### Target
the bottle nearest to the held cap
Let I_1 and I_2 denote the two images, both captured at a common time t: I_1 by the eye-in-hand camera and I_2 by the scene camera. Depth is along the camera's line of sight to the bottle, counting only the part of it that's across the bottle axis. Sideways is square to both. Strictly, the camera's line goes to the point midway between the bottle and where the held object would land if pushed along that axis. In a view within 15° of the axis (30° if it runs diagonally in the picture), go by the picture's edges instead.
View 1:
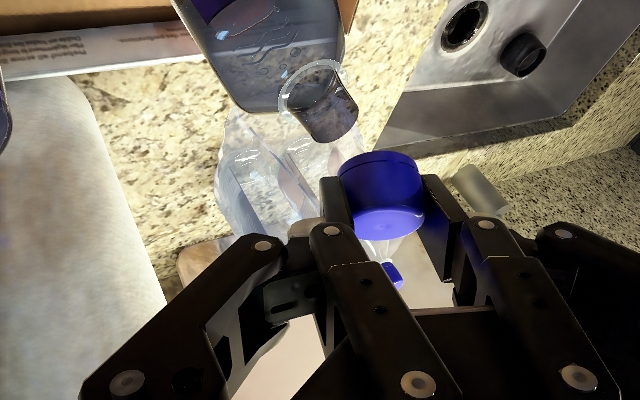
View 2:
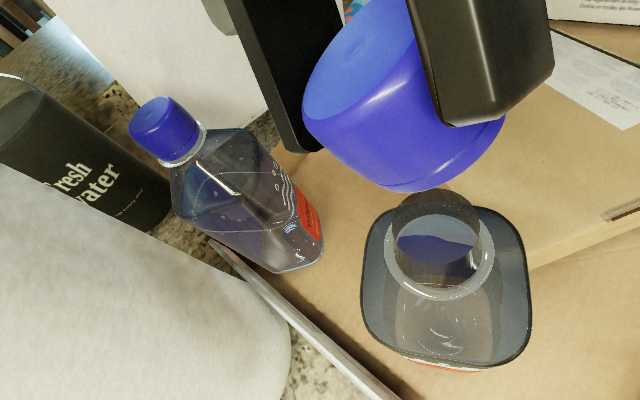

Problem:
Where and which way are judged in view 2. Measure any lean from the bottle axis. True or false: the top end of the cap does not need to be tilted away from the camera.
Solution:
True
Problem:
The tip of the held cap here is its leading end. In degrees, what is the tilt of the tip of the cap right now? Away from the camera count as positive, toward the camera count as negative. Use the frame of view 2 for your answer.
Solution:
-3°
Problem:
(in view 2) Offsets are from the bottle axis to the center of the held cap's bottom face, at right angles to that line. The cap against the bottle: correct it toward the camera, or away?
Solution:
toward the camera
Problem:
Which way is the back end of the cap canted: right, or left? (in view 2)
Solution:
It's canted left.
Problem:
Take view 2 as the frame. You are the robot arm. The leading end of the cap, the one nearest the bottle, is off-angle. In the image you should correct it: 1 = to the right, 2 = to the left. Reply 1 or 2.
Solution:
2
